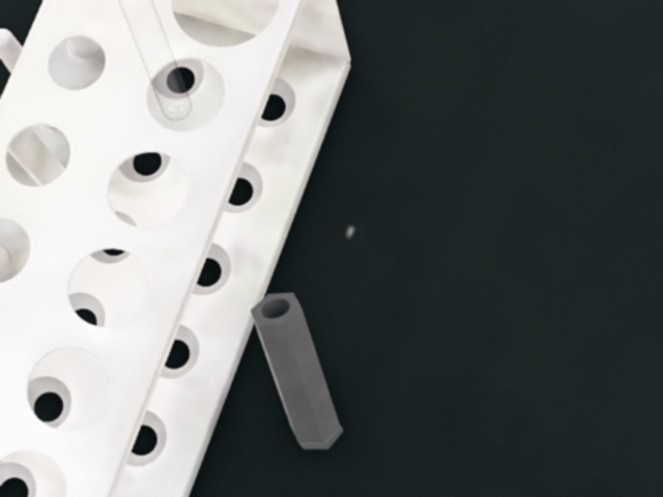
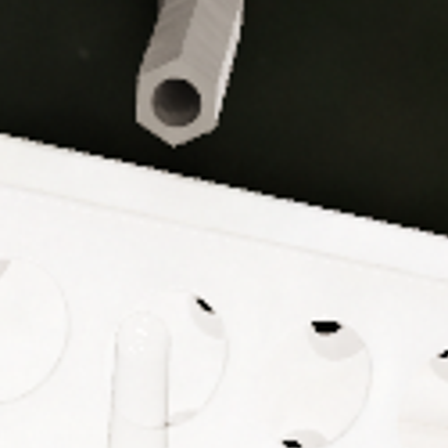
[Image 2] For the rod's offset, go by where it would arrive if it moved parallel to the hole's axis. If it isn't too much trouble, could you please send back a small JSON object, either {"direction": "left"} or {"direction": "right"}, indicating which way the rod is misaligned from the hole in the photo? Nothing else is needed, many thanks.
{"direction": "right"}

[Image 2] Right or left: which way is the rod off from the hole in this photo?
It's off to the right.

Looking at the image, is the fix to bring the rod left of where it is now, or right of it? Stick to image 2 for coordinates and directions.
The fix is to bring it left.

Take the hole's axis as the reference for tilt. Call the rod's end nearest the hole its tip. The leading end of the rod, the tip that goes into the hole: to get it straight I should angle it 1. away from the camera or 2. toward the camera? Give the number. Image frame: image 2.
2

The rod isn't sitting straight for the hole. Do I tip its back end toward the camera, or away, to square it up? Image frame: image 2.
Away

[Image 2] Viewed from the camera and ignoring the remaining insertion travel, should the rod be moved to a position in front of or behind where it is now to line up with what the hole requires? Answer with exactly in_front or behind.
in_front

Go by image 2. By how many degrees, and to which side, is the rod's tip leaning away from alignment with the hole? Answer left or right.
5.4 degrees, left

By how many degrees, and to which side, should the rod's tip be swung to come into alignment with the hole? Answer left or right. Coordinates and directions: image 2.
5.4 degrees, right

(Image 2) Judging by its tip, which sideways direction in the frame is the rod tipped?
Left
